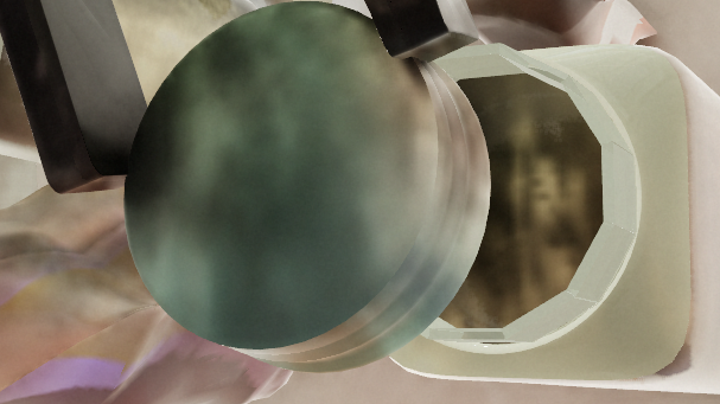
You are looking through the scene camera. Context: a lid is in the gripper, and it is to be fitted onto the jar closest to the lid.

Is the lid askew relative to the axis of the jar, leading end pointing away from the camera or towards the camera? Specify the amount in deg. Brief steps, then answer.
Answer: Leading end at (329, 200)
10 mm back along its center line: (292, 179)
If it were straight, that would be at (295, 190)
The difference has a component of 6.5 px away from the camera
At about 7.19 px/mm, that's 6.5 / 7.19 = 0.9 mm
Its back end leans asin(0.9 / 10) = 5° that way, so its leading end points towards the camera
So: 5° towards
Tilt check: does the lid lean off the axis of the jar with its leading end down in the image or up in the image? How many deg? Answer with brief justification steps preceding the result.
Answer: Leading end at (329, 200)
10 mm back along its center line: (292, 179)
If it were straight, that would be at (295, 190)
The difference has a component of 9.8 px up in the image
At about 8.07 px/mm, that's 9.8 / 8.07 = 1.2 mm
Its back end leans asin(1.2 / 10) = 7° that way, so its leading end points down in the image
So: 7° down
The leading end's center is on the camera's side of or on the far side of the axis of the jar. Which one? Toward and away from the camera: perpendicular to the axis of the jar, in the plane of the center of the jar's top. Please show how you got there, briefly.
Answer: Leading end at (329, 200), jar at (464, 190)
Gap along the axis ≈ 6.7 mm
Pushed straight on, it lands at (350, 206)
Its miss has a component of 103.6 px away from the camera
Scale that way ≈ 7.09 px/mm
Offset = 103.6 / 7.09 = 14.6 mm
So: Far side
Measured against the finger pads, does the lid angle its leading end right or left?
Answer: Right
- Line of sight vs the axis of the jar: 21°
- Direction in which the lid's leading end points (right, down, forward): [0.52, 0.30, 0.80]
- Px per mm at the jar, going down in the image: 7.8
